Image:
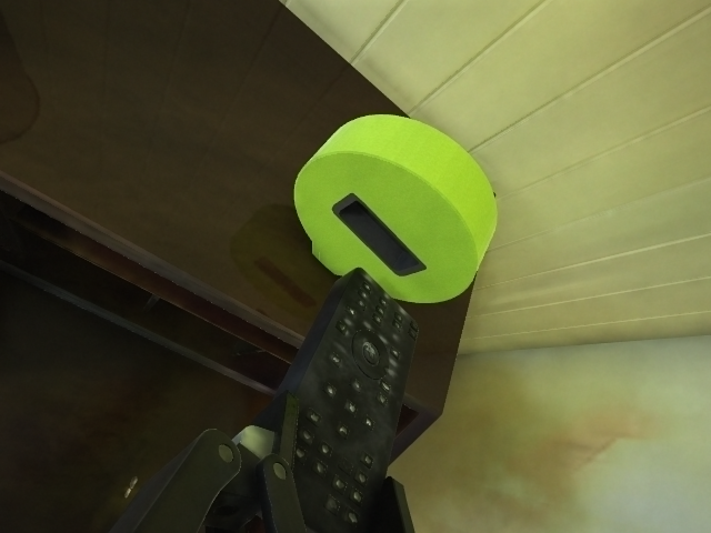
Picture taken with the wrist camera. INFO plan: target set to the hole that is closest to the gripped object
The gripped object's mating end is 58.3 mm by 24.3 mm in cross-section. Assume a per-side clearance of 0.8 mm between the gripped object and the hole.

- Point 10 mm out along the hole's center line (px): [371, 248]
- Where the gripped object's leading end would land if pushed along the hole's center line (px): [402, 261]
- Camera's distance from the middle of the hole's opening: 27.2 cm
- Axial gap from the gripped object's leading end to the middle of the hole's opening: 37 mm
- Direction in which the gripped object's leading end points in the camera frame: [0.28, -0.57, 0.78]
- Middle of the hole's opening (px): [378, 238]
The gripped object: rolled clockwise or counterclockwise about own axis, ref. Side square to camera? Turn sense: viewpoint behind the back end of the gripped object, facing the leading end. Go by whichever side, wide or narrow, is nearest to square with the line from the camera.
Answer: Clockwise
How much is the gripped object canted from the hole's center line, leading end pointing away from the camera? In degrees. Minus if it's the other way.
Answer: 20
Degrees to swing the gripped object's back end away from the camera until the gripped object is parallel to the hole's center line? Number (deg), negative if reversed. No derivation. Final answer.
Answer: 20
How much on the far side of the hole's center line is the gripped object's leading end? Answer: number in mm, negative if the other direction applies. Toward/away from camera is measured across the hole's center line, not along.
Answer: 8
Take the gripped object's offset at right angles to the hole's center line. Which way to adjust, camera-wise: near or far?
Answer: Near.
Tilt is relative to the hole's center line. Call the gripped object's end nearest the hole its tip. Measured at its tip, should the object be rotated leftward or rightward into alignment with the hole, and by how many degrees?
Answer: Rightward, 6°
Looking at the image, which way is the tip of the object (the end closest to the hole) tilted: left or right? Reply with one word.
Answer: left
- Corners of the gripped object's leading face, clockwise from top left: [336, 281], [360, 264], [418, 323], [393, 336]
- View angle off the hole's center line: 54°
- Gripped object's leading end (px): [377, 302]
